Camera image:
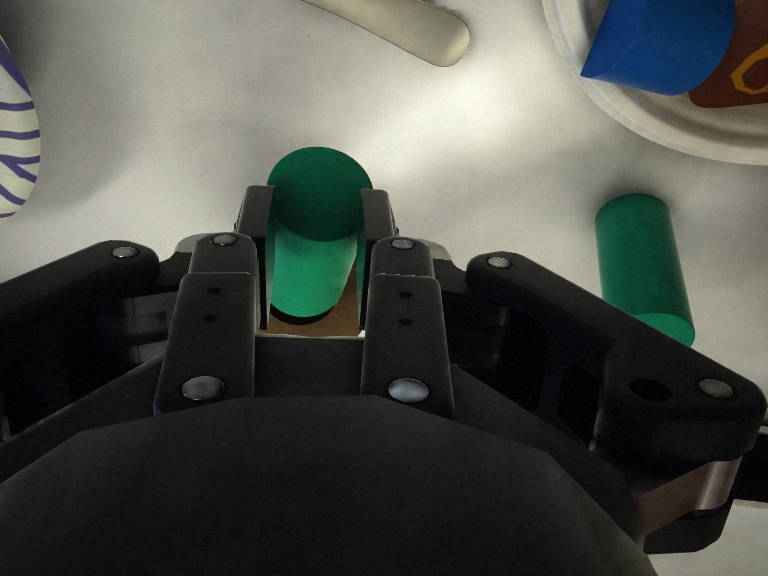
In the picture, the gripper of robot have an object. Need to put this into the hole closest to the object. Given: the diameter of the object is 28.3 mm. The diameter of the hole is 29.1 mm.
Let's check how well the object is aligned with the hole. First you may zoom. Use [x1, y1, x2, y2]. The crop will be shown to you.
[170, 130, 380, 340]
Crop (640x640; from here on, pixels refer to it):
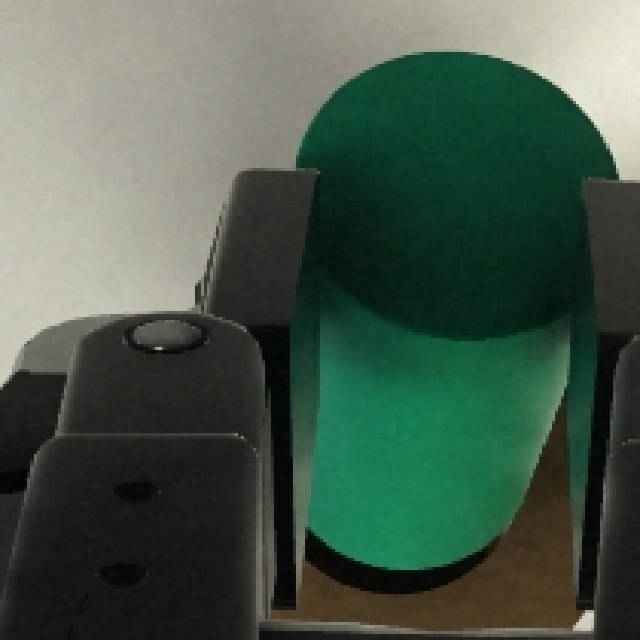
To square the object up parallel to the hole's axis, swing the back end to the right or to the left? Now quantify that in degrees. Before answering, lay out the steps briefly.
Leading end at (404, 449)
50 mm back along its center line: (450, 236)
If it were straight, that would be at (441, 352)
The difference has a component of 8.3 px to the right
At about 11.39 px/mm, that's 8.3 / 11.39 = 0.7 mm
Its back end leans asin(0.7 / 50) = 1° that way, so its leading end points to the left
Final answer: 1° left
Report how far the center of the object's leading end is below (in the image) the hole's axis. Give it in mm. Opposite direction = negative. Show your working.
Leading end at (404, 449), hole at (395, 467)
Gap along the axis ≈ 10.2 mm
Pushed straight in, it lands at (398, 464)
Its miss has a component of 2.9 px toward the top of the picture
Scale that way ≈ 8.68 px/mm
Offset = 2.9 / 8.68 = 0.3 mm
Final answer: -0.3
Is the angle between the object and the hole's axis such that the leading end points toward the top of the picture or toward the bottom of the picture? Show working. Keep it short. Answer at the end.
Leading end at (404, 449)
50 mm back along its center line: (450, 236)
If it were straight, that would be at (441, 352)
The difference has a component of 119.7 px toward the top of the picture
At about 11.08 px/mm, that's 119.7 / 11.08 = 10.8 mm
Its back end leans asin(10.8 / 50) = 12° that way, so its leading end points toward the bottom of the picture
Final answer: Down
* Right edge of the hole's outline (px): (523, 470)
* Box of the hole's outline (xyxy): [265, 341, 523, 595]
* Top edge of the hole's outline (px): (398, 341)
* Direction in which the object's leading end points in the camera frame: [-0.18, 0.36, 0.91]
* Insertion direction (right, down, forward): [-0.17, 0.15, 0.97]
